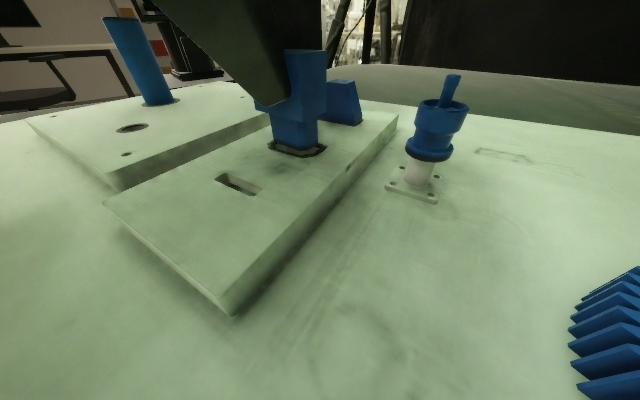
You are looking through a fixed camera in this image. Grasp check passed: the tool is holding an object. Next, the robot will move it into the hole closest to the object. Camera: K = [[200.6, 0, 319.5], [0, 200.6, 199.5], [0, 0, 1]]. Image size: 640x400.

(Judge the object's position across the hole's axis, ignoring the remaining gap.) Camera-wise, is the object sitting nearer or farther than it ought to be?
nearer

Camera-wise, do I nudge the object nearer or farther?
farther
